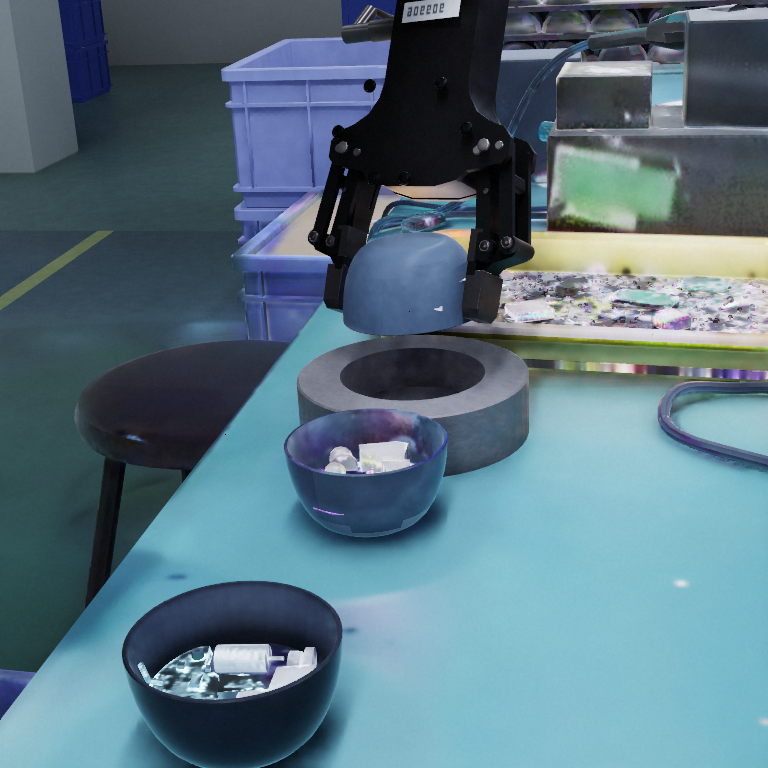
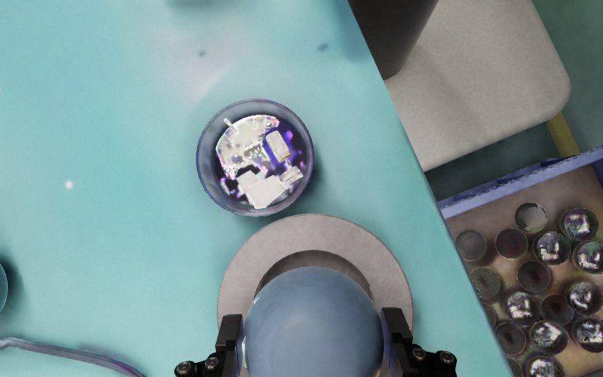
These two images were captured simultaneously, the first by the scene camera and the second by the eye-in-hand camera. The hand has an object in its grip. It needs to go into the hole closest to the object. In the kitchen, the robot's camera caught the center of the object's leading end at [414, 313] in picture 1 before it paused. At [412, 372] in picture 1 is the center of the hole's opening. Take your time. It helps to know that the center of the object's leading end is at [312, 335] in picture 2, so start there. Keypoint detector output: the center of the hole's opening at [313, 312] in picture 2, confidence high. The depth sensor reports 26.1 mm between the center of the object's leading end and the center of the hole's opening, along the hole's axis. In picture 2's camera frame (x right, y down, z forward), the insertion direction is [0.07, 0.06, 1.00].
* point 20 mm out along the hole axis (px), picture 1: [410, 329]
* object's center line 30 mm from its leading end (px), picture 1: [407, 246]
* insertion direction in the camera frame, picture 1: [0.05, 0.93, 0.37]
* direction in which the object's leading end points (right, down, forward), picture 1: [0.11, 0.94, 0.33]
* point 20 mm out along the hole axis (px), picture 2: [312, 323]
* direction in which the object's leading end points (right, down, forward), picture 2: [-0.01, 0.07, 1.00]
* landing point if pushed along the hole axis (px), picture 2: [314, 320]
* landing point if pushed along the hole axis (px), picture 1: [416, 369]
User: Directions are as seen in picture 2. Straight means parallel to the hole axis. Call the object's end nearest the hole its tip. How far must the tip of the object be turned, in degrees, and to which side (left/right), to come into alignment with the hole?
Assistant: 4 degrees, right
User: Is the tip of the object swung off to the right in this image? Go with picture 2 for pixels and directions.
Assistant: No.
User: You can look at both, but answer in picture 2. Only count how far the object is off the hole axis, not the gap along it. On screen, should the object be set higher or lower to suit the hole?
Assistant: higher
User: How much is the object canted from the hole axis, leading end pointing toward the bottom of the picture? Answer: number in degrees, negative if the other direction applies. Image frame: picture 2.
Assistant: 0
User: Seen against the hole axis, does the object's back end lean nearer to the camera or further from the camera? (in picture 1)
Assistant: further
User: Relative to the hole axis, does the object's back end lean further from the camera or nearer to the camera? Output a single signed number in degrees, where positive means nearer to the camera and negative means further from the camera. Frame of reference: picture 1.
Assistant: -2
